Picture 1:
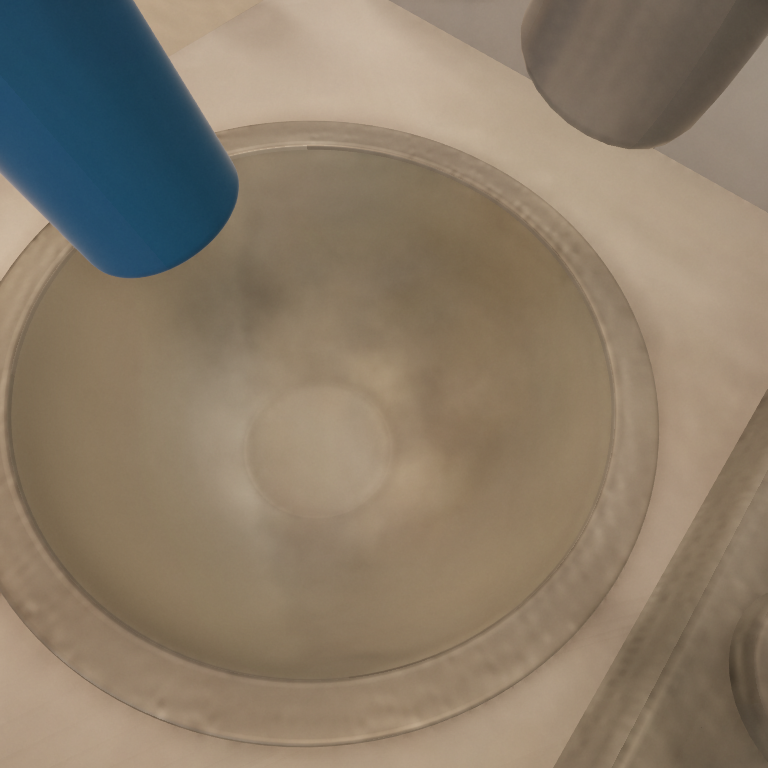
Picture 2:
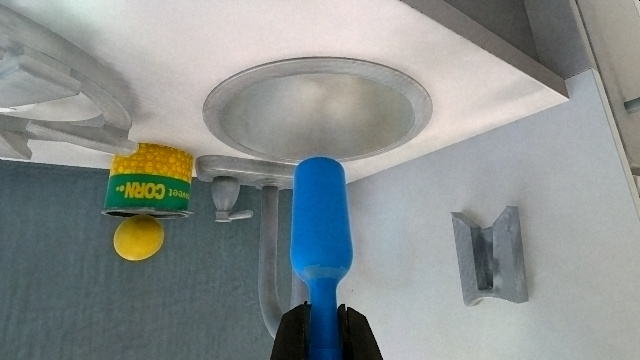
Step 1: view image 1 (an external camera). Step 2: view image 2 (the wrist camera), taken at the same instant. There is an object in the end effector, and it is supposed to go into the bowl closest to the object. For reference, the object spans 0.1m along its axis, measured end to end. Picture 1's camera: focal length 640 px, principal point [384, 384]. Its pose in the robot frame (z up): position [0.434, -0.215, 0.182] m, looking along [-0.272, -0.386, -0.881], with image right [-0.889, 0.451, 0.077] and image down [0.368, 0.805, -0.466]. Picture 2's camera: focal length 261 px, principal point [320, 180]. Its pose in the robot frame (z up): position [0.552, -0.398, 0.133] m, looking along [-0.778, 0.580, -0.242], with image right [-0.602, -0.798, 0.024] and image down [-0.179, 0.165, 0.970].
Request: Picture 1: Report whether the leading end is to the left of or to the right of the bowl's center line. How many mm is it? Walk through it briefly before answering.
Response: Leading end at [167, 218], bowl at [323, 354]
Gap along the axis ≈ 39.3 mm
Pushed straight in, it lands at [203, 331]
Its miss has a component of 114.1 px left
Scale that way ≈ 4.23 px/mm
Offset = 114.1 / 4.23 = 27.0 mm
Answer: 27.0 mm left

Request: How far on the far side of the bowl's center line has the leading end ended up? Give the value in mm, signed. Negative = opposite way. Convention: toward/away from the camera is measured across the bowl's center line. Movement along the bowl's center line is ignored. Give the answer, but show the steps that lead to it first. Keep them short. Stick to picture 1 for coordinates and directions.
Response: Picture 1: leading end at [167, 218], bowl at [323, 354]
Picture 2: leading end at [319, 171], bowl at [318, 132]
Let g be the gap along the axis, d the offset away from picture 1's camera, and s the offset to the right in picture 1
s ≈ -27.0 mm
In picture 1 it looks 25.6 mm out along the axis: 0.51 g + 0.85 d + 0.15 s = 25.6
In picture 2 it looks 23.7 mm out along the axis: 0.91 g - 0.16 d + 0.38 s = 23.7
Solving: g = 39.3 mm, d = 11.3 mm
Answer: 11.3

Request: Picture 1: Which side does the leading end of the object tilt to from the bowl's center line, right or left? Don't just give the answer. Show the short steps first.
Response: Leading end at [167, 218]
30 mm back along its center line: [53, 73]
If it were straight, that would be at [122, 75]
The difference has a component of 73.0 px left
At about 7.18 px/mm, that's 73.0 / 7.18 = 10.2 mm
Its rear end leans asin(10.2 / 30) = 20° that way, so its leading end points right
Answer: Right

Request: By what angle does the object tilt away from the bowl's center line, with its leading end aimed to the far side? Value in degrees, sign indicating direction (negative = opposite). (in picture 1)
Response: -9
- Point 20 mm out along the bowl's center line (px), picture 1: [323, 307]
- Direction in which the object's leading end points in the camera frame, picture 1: [0.29, 0.51, 0.81]
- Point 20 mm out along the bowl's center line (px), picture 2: [318, 157]
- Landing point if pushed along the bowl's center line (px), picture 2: [317, 114]
